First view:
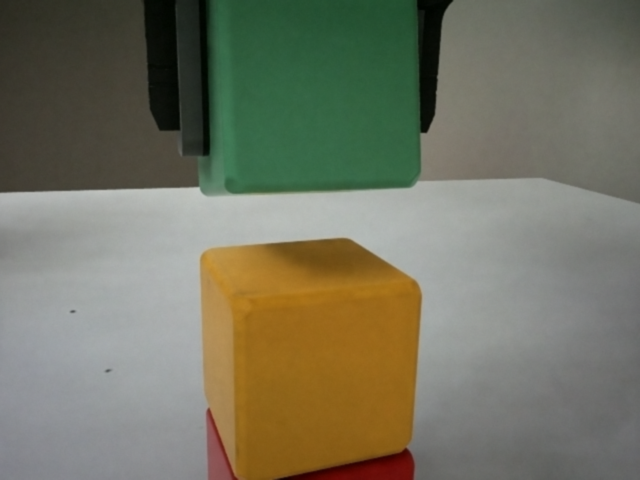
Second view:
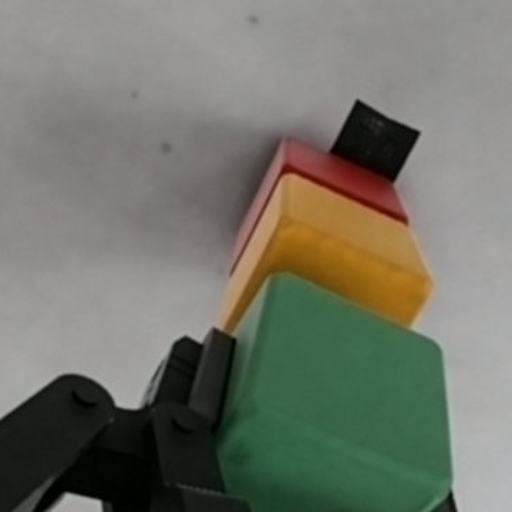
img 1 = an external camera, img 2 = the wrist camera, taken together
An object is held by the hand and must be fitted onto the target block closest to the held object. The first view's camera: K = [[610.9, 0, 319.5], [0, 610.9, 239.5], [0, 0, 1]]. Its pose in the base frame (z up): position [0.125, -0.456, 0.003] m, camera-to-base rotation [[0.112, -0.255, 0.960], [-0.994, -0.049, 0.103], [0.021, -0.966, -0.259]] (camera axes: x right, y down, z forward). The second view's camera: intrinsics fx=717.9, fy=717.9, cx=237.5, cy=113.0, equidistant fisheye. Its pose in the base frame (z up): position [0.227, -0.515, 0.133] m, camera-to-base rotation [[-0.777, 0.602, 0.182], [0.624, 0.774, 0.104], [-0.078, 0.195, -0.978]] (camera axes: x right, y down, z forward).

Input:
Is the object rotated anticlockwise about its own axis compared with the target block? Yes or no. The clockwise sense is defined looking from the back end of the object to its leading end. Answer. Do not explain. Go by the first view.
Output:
no

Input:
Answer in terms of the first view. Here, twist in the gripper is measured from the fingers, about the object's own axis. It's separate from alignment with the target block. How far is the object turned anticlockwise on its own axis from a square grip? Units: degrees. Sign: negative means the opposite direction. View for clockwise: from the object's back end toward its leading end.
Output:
2

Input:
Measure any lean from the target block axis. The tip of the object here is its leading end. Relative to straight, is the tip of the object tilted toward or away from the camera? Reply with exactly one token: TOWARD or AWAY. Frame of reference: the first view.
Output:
TOWARD

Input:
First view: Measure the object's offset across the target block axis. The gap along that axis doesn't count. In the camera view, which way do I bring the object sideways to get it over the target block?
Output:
To the right

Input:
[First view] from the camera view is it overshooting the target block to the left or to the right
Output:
to the left

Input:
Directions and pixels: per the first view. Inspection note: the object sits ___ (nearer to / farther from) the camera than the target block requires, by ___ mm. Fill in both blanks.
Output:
Farther from, 3.5 mm

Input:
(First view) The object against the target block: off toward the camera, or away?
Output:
away
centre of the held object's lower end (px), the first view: [301, 192]
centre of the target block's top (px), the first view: [303, 263]
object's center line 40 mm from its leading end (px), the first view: [295, 38]
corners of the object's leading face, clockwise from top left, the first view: [199, 197], [228, 194], [424, 187], [351, 191]
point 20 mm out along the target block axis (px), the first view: [304, 188]
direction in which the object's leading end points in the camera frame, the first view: [0.04, 1.00, 0.07]
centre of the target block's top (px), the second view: [322, 324]
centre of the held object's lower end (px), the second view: [316, 367]
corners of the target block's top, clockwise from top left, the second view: [282, 218], [437, 286], [356, 415], [211, 356]
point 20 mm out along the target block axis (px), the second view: [324, 360]
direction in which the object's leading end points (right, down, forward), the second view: [0.17, -0.36, 0.92]
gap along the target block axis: 18.3 mm
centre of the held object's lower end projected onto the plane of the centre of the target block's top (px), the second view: [315, 333]
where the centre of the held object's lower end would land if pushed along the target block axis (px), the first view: [300, 259]

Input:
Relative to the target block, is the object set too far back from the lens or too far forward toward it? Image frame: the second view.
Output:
Too far back from the lens, 2.9 mm.

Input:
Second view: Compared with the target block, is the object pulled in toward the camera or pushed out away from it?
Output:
Pushed out
